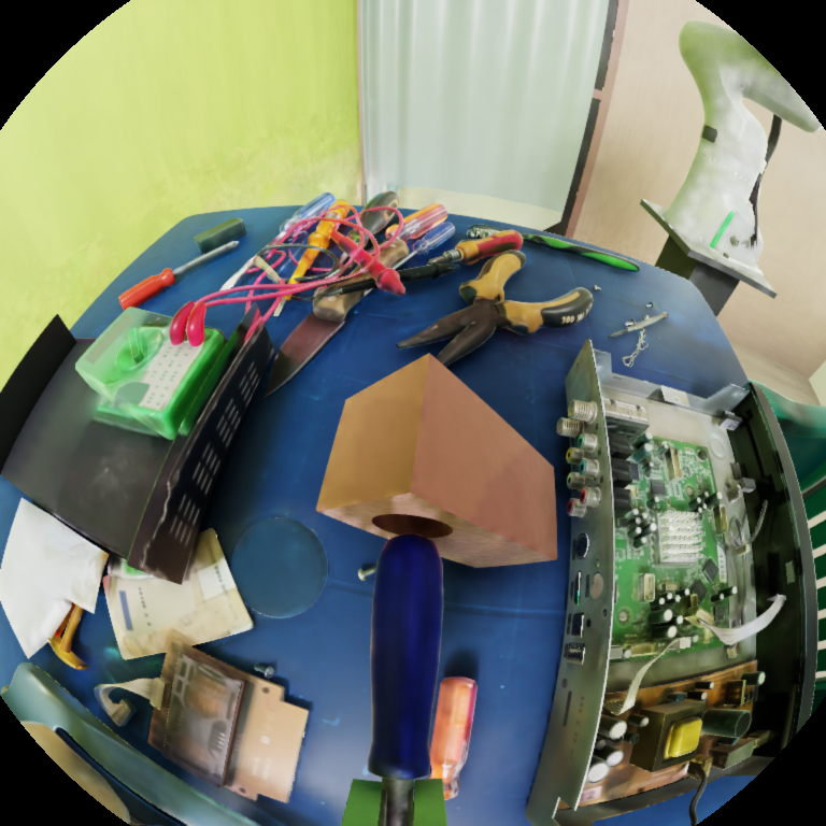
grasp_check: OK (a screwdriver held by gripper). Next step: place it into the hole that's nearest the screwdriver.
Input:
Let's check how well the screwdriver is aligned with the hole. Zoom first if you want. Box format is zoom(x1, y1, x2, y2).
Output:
zoom(190, 420, 530, 760)
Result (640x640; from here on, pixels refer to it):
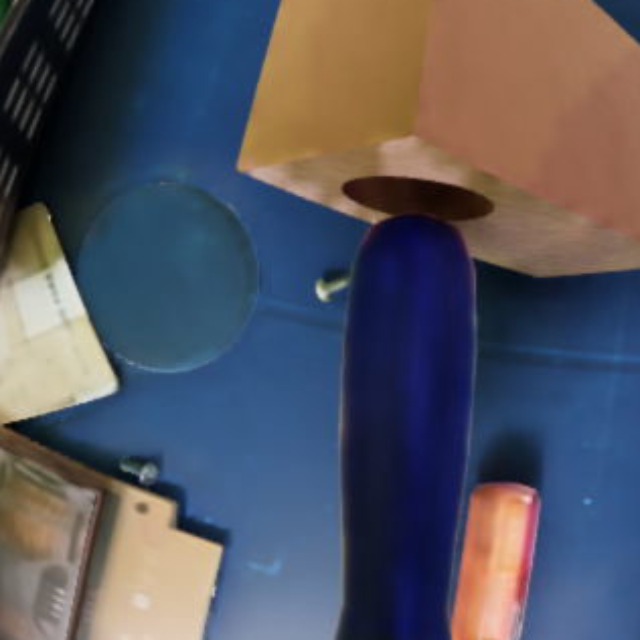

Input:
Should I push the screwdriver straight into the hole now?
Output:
No. Swing the screwdriver's tail end 4 degrees left and 8 degrees farther from the camera, pivoting on its leading end. Shift the screwdriver 2.8 mm closer to the camera. Then guide it straight in.
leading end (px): (416, 220)
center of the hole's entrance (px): (417, 201)
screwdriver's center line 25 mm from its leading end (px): (408, 374)
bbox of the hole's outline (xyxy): [341, 175, 494, 221]
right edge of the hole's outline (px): (494, 210)
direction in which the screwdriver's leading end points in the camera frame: [0.04, -0.74, 0.68]
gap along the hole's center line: 2.4 mm
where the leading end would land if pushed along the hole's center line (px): (418, 205)
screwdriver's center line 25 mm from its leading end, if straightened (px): (394, 374)
